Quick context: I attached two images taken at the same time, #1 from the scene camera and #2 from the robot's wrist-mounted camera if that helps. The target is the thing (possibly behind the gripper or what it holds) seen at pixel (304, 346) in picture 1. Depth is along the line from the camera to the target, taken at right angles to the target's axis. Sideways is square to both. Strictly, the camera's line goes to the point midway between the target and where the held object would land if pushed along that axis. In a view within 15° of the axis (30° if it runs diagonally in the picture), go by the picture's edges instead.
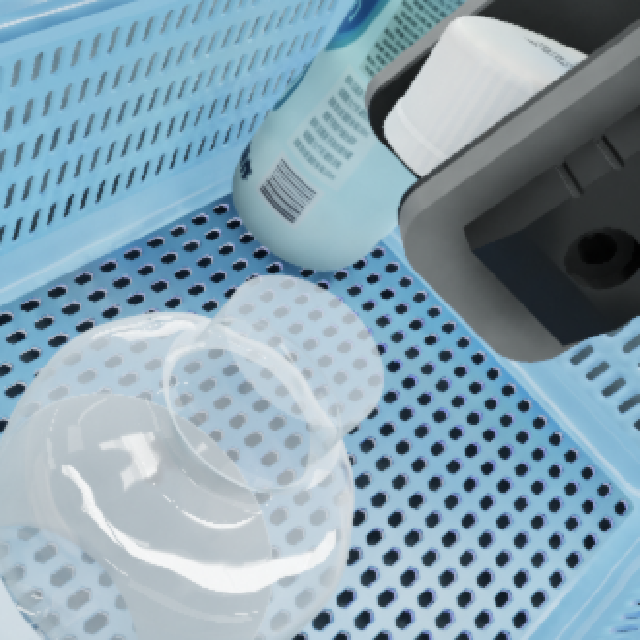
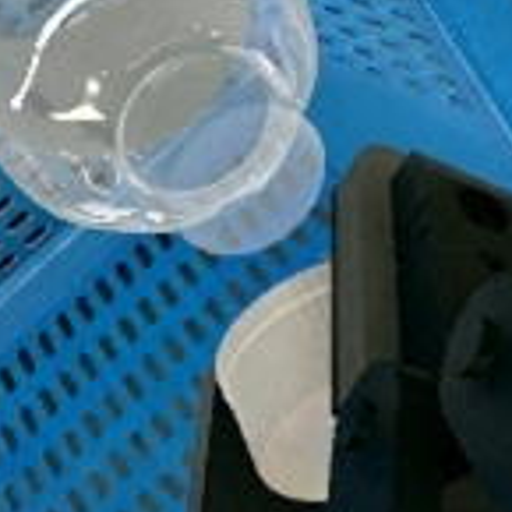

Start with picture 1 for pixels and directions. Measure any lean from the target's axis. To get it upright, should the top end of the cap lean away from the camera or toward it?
toward
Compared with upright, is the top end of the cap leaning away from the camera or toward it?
away
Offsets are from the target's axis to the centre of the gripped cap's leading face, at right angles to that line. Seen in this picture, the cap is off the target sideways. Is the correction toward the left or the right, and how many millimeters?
Toward the left, 3.6 mm
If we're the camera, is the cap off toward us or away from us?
away from us
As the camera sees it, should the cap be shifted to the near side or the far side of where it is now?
the near side
